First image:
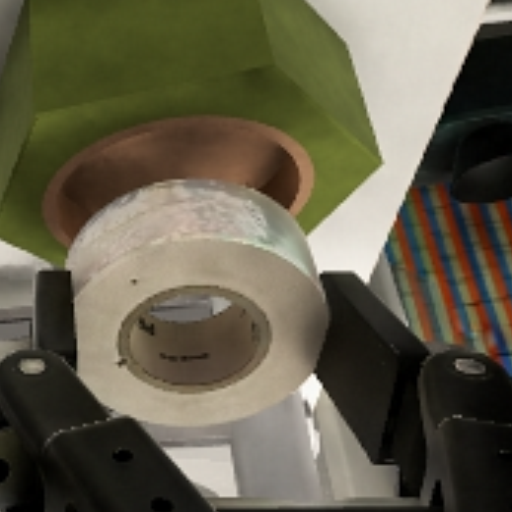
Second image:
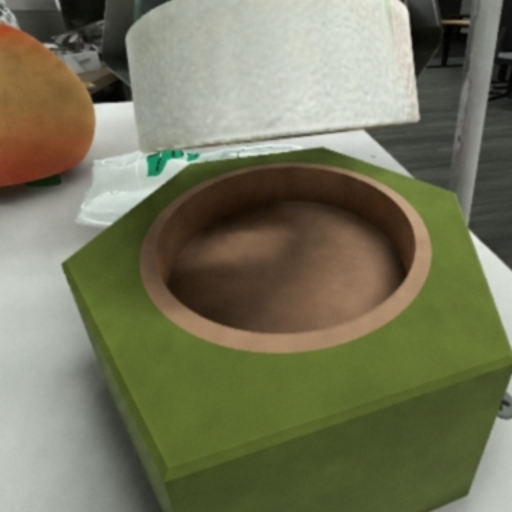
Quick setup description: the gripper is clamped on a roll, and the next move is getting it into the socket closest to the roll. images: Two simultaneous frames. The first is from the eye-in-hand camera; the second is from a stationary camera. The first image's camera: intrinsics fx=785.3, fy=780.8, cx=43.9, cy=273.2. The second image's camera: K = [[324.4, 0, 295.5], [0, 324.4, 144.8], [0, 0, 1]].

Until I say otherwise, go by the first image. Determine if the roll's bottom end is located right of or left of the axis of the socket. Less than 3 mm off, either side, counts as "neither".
neither
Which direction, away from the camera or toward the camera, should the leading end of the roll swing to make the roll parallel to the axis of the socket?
Toward
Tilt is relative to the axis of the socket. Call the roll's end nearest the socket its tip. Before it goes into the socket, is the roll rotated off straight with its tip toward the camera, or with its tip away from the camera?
It's rotated with its tip away from the camera.
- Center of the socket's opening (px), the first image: (175, 203)
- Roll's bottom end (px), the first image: (185, 280)
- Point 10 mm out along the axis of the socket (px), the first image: (181, 239)
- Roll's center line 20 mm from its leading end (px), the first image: (193, 342)
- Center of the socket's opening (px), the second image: (286, 221)
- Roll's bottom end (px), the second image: (282, 138)
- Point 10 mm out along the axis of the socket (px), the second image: (285, 184)
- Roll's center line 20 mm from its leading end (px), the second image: (271, 43)
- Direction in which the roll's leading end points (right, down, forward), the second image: [0.11, 0.99, 0.02]
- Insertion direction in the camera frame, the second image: [0.02, 0.92, 0.39]
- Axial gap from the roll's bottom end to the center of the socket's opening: 21 mm
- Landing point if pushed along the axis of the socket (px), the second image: (285, 220)
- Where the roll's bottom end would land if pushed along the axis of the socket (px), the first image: (174, 202)
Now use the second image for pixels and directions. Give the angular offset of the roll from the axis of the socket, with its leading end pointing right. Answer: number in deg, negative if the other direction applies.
4
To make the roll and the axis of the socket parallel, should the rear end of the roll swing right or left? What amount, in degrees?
Right, 4 degrees
